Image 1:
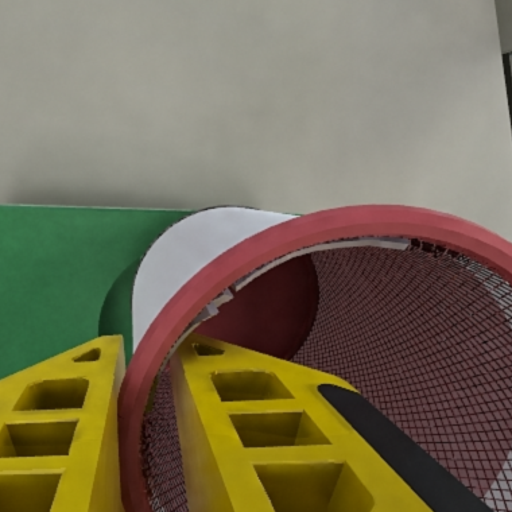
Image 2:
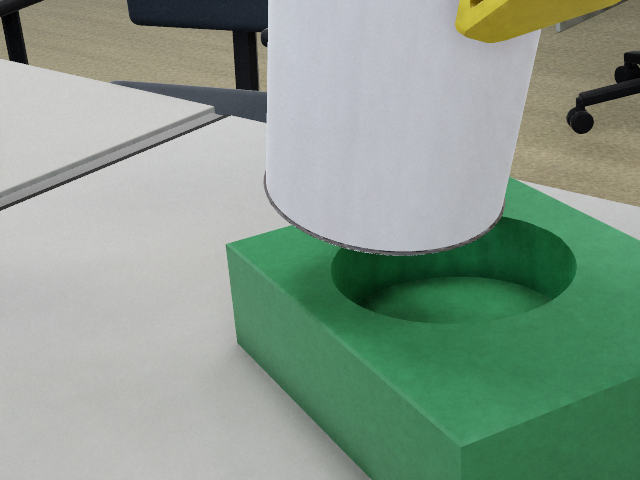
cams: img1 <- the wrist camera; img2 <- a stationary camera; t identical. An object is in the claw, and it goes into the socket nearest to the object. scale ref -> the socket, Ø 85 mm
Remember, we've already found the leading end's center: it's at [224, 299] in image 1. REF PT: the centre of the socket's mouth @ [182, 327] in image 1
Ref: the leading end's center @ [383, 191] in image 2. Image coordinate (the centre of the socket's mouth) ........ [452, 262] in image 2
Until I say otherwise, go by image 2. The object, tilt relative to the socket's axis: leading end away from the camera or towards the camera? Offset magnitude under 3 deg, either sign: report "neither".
away

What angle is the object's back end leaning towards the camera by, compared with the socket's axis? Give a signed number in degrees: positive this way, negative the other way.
8
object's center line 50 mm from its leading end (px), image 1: [266, 347]
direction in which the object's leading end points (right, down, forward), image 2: [-0.07, 0.83, 0.55]

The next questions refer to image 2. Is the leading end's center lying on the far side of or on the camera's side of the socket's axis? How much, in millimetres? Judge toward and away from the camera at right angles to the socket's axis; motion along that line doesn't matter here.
camera's side, 5.9 mm

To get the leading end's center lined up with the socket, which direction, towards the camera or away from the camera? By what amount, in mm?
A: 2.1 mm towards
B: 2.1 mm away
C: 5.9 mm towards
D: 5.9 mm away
D

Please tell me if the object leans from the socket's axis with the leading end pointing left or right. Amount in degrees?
left, 8 deg

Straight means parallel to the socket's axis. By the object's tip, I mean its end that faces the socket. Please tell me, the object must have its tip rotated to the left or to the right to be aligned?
To the right.
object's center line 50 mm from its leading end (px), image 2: [399, 52]
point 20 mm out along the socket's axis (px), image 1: [197, 341]
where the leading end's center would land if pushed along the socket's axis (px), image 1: [197, 284]
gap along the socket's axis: 30.5 mm
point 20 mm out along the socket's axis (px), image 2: [450, 210]
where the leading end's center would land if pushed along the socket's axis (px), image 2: [388, 272]

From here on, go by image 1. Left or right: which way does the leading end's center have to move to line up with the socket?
left

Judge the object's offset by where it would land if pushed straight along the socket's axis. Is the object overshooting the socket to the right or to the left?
right
